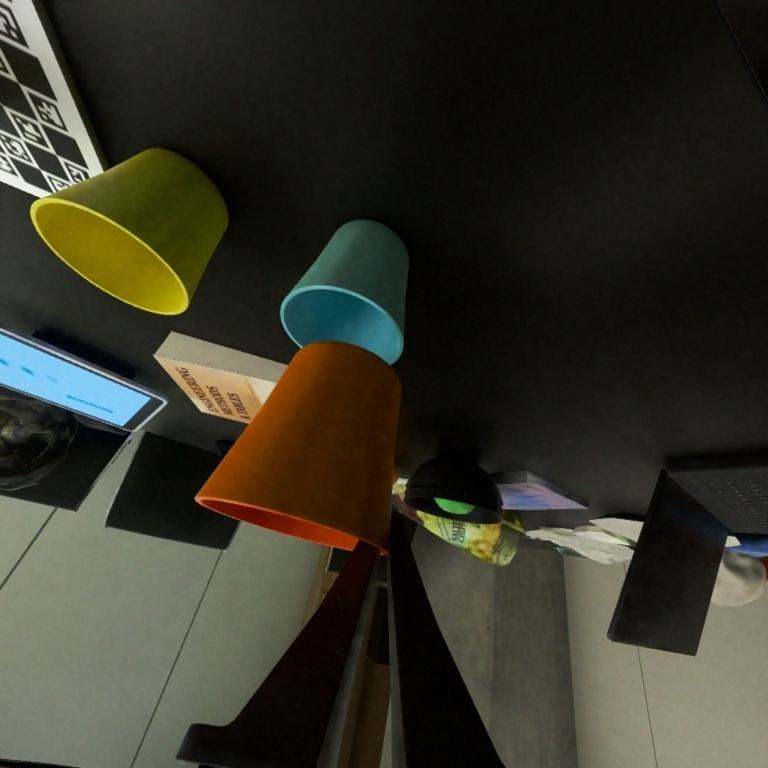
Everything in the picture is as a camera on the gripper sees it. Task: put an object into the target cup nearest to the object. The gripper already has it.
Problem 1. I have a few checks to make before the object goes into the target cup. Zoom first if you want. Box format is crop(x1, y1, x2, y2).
crop(110, 200, 550, 640)
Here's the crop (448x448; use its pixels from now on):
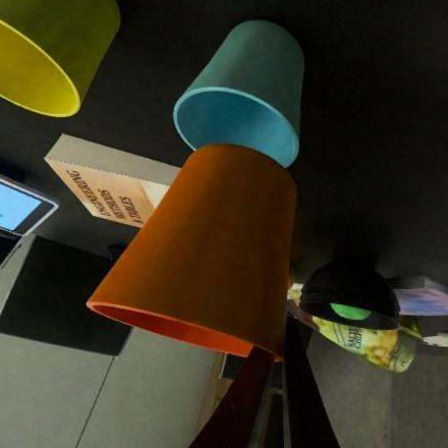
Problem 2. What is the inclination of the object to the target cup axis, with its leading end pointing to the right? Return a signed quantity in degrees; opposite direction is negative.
+2
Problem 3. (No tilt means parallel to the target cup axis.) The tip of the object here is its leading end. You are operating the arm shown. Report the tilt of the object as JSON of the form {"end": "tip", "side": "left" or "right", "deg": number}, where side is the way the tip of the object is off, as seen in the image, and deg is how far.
{"end": "tip", "side": "right", "deg": 2}
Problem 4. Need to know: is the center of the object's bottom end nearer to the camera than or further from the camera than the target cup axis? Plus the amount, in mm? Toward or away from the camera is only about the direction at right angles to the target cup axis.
Nearer, 11.9 mm
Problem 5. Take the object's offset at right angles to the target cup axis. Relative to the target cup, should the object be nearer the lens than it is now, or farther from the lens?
Farther
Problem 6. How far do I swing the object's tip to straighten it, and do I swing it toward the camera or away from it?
3°, toward the camera
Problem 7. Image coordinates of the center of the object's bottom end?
[243, 177]
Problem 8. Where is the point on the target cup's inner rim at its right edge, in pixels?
[291, 158]
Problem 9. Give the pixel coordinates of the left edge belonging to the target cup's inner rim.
[176, 117]
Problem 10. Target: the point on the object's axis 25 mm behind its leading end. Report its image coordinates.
[229, 217]
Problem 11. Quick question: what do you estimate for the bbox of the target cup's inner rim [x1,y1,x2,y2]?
[177, 91, 294, 172]
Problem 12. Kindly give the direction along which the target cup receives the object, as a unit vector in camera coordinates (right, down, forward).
[0.21, -0.84, 0.49]
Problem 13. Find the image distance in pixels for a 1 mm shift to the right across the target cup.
1.6
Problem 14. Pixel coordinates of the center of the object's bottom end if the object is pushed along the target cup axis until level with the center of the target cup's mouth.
[257, 133]
